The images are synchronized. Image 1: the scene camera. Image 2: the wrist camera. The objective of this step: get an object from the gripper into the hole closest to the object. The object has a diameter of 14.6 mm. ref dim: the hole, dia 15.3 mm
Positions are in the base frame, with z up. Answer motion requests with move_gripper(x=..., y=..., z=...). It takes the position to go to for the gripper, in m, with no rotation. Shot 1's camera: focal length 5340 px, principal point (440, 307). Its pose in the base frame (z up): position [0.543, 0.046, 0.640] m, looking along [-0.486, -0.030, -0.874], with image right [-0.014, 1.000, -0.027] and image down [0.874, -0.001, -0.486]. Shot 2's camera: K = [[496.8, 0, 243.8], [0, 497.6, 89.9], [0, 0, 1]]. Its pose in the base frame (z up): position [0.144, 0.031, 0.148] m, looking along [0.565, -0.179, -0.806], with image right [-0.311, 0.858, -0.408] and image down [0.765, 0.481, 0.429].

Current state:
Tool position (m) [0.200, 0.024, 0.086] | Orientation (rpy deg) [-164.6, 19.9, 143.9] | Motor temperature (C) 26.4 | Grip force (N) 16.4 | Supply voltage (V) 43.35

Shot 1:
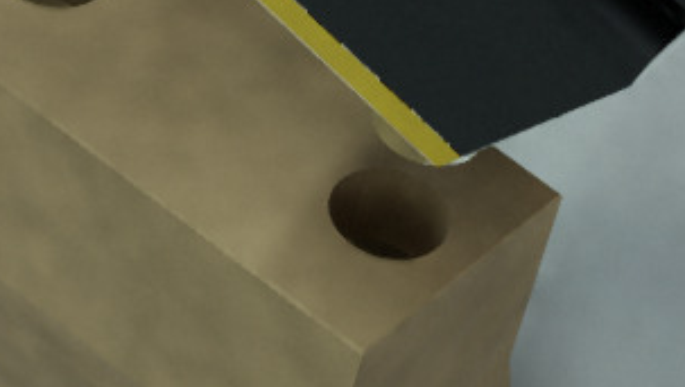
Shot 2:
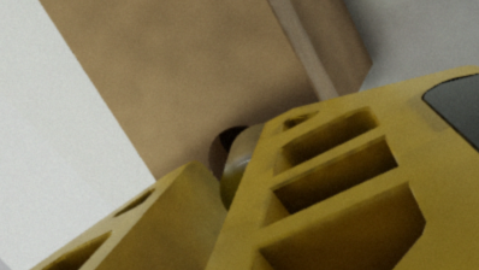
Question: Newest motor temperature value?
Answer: 26.4 C
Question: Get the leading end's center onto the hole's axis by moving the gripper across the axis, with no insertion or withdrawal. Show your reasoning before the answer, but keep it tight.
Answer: Now at [0.200, 0.024, 0.086]
Move by [0.007, -0.003, 0.002]
x: 0.200 + 0.007 = 0.207
y: 0.024 - 0.003 = 0.021
z: 0.086 + 0.002 = 0.088
Final answer: move_gripper(x=0.207, y=0.021, z=0.088)
